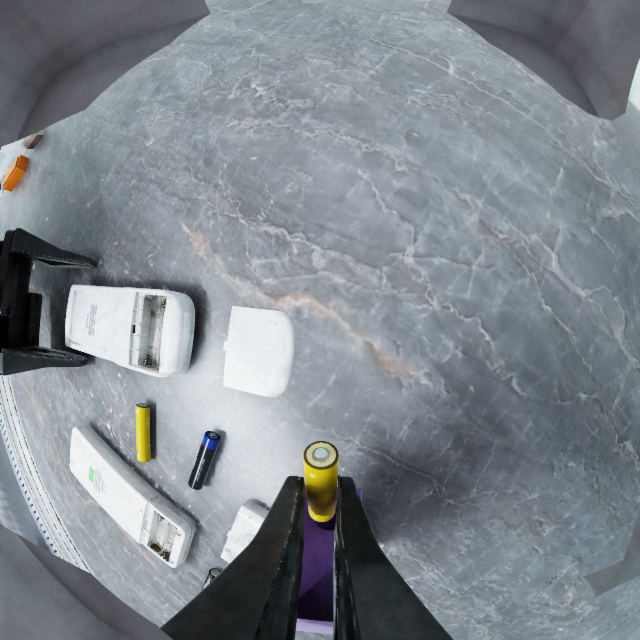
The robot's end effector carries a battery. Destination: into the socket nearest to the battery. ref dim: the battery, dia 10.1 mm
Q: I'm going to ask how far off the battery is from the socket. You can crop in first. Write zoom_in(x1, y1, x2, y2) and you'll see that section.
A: zoom_in(260, 450, 380, 570)
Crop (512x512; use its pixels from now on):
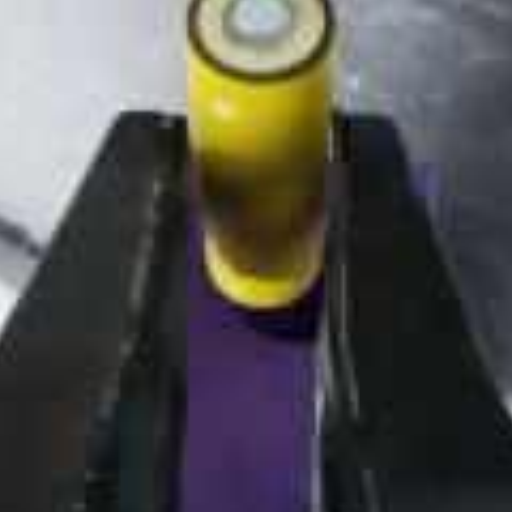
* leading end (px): (264,263)
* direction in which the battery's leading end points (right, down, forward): [0.01, 0.84, 0.53]
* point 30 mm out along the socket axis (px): (304,83)
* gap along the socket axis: 3 mm
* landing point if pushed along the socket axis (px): (265,278)

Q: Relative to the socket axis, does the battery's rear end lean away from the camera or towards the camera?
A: towards

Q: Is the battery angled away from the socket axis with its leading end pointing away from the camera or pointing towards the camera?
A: away

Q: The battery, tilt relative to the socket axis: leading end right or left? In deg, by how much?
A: 0°
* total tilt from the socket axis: 8°
